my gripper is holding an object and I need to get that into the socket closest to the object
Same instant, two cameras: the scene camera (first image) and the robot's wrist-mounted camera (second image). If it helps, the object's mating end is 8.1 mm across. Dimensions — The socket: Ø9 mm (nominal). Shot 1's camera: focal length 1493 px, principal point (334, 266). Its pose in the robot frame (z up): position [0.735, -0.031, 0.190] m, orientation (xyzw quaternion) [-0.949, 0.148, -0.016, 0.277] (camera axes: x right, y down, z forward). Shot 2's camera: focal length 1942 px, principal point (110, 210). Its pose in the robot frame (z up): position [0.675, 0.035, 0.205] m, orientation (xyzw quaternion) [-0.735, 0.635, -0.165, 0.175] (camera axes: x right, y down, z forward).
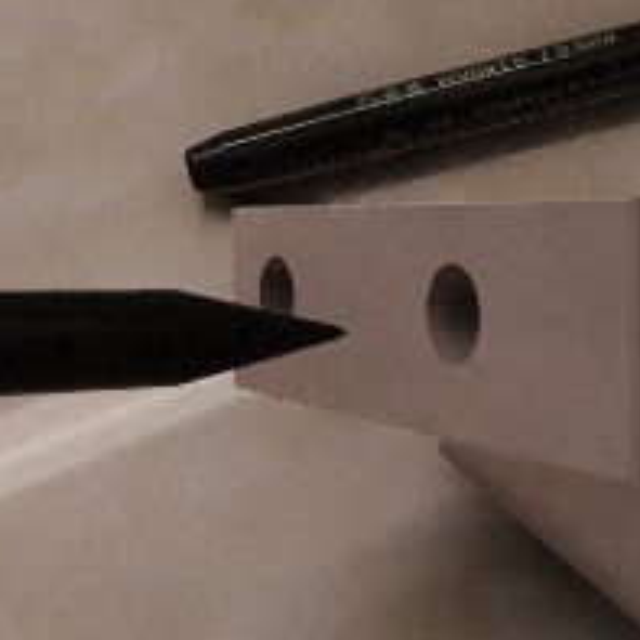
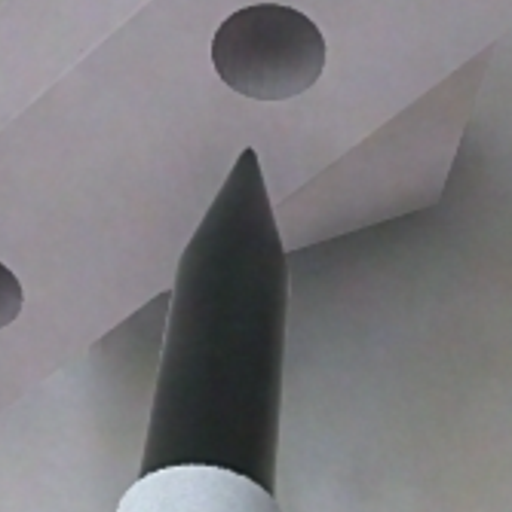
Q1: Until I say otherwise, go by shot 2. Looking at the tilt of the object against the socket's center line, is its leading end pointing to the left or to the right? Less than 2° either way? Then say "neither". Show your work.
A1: Leading end at (249, 148)
30 mm back along its center line: (215, 414)
If it were straight, that would be at (220, 417)
The difference has a component of 5.4 px to the left
At about 15.83 px/mm, that's 5.4 / 15.83 = 0.3 mm
Its tail end leans asin(0.3 / 30) = 1° that way, so its leading end points to the right
=> neither
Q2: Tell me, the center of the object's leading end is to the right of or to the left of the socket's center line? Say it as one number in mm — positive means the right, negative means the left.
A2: -0.7
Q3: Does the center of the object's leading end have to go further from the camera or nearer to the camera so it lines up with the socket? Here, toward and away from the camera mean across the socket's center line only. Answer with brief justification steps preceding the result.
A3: Shot 2: leading end at (249, 148), socket at (268, 53)
Shot 1: leading end at (347, 332), socket at (452, 314)
Let g be the gap along the axis, d the offset away from shot 2's camera, and s the offset to the right in shot 2
s ≈ -0.7 mm
In shot 2 it looks 7.3 mm out along the axis: 0.53 g + 0.85 d = 7.3
In shot 1 it looks 9.2 mm out along the axis: 0.85 g + 0.43 d - 0.31 s = 9.2
Solving: g = 9.1 mm, d = 2.9 mm
=> nearer
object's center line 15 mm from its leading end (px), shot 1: (185, 337)
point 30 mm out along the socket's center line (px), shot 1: (127, 329)
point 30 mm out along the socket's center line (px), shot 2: (244, 293)
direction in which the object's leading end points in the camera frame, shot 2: [0.13, -0.59, 0.80]
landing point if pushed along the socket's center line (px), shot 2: (256, 82)
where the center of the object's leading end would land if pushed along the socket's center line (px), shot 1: (436, 327)
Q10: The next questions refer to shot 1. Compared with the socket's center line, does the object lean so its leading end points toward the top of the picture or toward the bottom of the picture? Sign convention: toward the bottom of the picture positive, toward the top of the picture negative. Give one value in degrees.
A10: 1
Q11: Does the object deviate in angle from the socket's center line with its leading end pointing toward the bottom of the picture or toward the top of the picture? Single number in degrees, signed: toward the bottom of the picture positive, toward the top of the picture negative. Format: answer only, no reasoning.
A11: 1
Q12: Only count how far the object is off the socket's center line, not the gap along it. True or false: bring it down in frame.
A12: False
